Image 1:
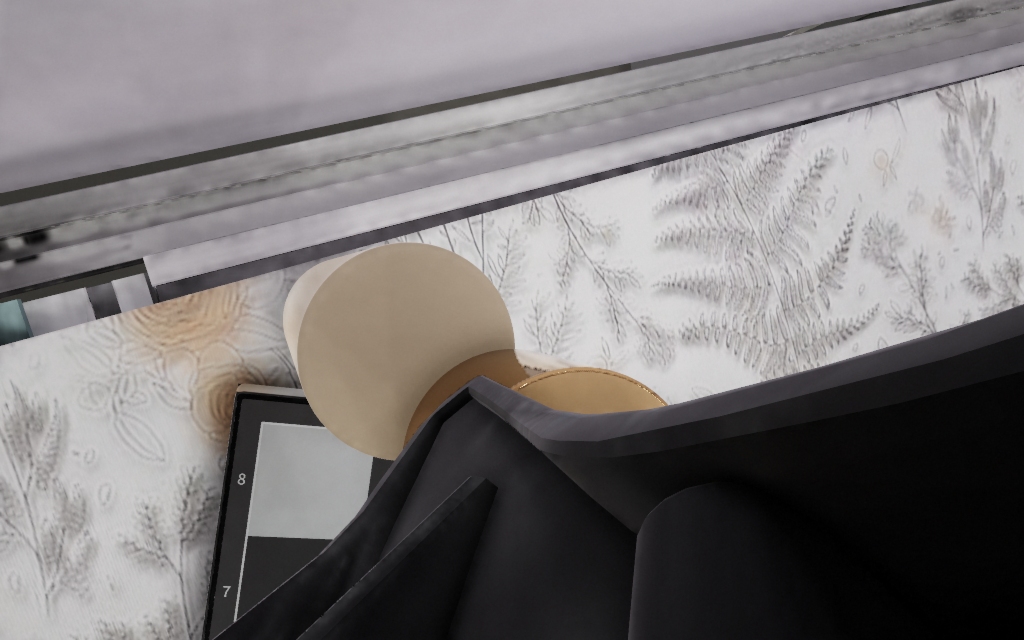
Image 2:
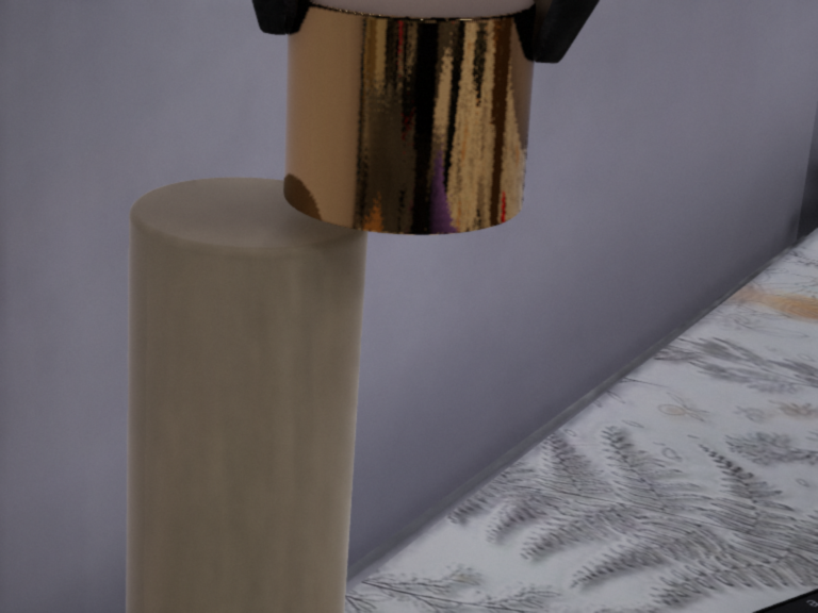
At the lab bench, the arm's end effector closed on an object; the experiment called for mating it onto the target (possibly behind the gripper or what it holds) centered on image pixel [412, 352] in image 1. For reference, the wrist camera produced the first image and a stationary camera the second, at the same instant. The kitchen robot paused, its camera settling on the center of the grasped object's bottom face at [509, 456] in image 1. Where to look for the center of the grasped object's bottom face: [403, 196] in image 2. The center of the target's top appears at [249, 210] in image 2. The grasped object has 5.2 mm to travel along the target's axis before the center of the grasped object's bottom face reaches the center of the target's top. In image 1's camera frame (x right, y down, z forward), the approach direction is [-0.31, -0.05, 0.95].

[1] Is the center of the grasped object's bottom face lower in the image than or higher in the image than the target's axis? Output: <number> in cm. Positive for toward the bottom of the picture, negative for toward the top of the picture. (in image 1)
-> 2.06
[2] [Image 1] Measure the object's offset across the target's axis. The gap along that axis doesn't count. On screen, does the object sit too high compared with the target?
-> No
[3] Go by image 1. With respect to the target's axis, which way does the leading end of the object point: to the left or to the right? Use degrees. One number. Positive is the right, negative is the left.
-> 1
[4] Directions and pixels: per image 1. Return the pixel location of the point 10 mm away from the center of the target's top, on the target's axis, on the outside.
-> [421, 358]
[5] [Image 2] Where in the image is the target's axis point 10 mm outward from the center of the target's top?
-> [251, 156]
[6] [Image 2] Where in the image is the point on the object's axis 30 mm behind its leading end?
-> [412, 29]
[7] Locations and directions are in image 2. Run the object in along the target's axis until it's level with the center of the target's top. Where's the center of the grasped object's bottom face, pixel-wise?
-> [401, 224]
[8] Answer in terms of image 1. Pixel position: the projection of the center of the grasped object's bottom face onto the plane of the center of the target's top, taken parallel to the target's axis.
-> [502, 451]
